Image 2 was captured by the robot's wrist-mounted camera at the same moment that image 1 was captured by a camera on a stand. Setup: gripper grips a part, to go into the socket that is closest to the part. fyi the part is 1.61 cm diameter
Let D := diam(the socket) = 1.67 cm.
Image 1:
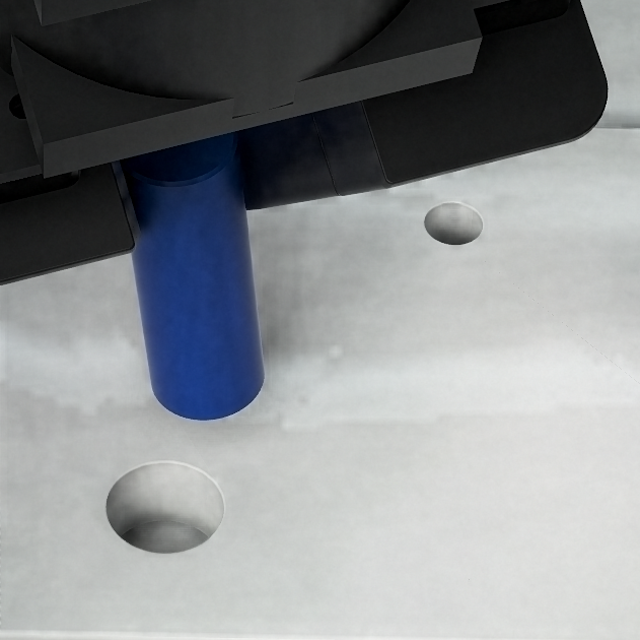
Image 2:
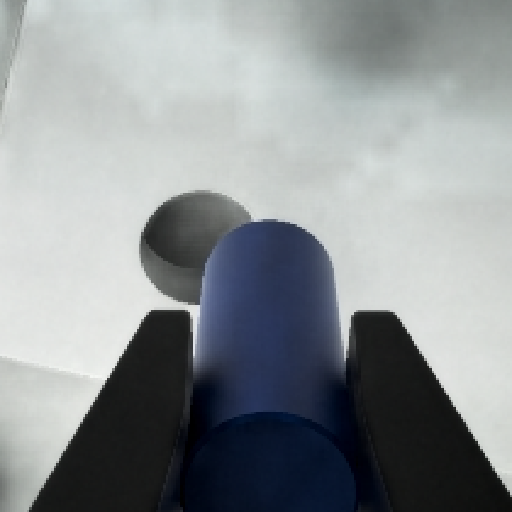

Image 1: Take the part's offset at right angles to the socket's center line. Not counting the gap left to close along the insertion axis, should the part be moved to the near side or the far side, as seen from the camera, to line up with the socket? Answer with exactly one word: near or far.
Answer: near

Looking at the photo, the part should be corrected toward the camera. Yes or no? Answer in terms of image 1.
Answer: Yes

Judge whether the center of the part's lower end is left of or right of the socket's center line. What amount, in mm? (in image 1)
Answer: right, 5.6 mm

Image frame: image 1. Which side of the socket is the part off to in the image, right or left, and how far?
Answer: Right, 5.6 mm

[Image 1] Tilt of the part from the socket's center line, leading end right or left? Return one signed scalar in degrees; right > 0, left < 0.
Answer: 6

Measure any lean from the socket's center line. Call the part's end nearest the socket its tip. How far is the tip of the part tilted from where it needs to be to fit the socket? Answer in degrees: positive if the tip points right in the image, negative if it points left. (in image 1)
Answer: +6°

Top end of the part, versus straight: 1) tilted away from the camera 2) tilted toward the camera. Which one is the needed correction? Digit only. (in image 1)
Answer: 1

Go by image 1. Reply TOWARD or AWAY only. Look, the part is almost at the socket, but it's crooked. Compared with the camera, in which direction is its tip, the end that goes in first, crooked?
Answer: AWAY
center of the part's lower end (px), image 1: (208, 378)
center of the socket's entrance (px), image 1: (165, 506)
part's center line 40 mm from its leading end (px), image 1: (182, 186)
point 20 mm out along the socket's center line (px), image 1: (166, 416)
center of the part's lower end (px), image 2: (268, 280)
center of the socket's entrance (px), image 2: (200, 248)
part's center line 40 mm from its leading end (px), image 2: (269, 443)
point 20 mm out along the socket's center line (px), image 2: (210, 306)
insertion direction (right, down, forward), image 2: [-0.05, -0.43, 0.90]
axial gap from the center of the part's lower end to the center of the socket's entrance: 21.6 mm
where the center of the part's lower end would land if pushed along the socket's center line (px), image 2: (251, 220)
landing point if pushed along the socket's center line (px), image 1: (205, 476)
